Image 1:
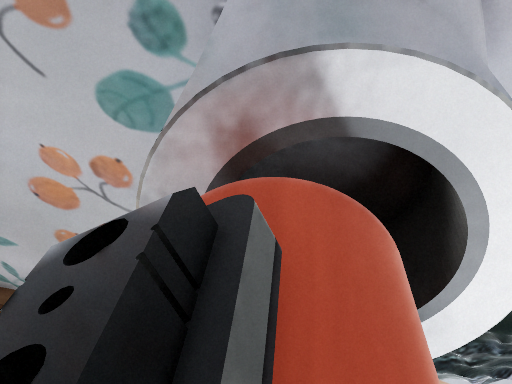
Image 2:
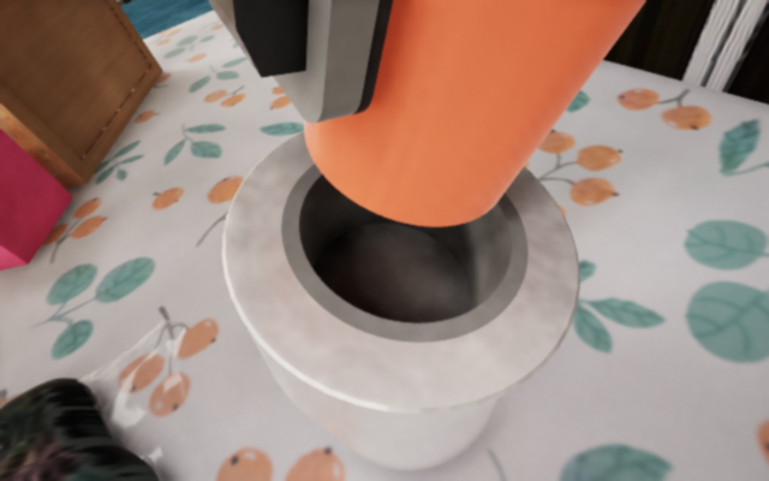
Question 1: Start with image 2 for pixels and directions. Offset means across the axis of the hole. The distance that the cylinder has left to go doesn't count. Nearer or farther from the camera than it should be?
farther
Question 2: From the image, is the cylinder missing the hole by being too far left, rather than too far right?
Yes
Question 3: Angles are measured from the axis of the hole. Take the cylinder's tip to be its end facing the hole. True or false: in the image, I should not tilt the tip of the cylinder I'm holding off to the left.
True
